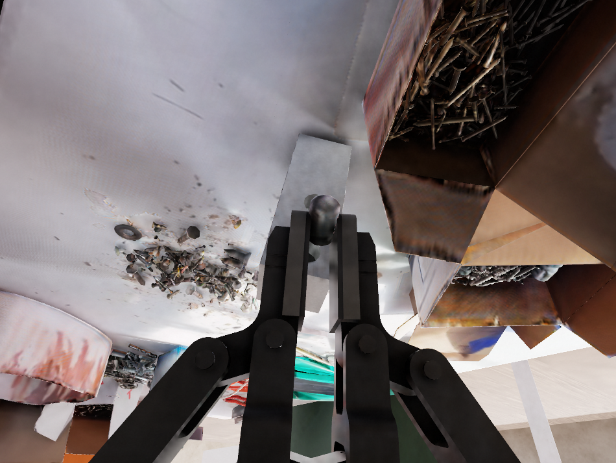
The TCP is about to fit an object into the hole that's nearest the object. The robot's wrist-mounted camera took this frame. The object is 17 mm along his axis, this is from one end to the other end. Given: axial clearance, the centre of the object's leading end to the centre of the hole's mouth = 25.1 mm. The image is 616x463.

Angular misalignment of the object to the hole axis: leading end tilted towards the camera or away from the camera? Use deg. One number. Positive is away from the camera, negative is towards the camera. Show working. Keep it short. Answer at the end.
If it were straight, the object would be seen about 39° from end-on
It's seen about 37° from end-on
Its rear end leans 39 - 37 = 2° towards the camera, so its leading end points away from the camera
Answer: 2

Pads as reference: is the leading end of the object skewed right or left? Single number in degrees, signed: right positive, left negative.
0

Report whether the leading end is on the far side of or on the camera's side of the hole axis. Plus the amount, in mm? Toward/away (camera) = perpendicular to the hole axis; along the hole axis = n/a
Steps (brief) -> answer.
Leading end at [320, 234], hole at [306, 250]
Gap along the axis ≈ 25.1 mm
Pushed straight in, it lands at [309, 270]
Its miss has a component of 18.0 px towards the camera
Scale that way ≈ 1.92 px/mm
Offset = 18.0 / 1.92 = 9.4 mm
Answer: Camera's side, 9.4 mm

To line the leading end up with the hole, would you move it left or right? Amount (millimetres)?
Left, 3.4 mm

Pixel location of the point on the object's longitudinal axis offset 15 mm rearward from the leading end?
[324, 207]

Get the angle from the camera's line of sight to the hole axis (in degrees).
36 degrees

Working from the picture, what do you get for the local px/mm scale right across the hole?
2.3

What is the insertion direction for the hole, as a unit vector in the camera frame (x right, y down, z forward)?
[-0.17, 0.58, 0.80]

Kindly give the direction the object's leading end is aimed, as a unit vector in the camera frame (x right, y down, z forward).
[-0.08, 0.58, 0.81]

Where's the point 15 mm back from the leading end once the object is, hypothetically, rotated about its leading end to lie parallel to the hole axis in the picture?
[328, 207]

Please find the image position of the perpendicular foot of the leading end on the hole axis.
[316, 213]
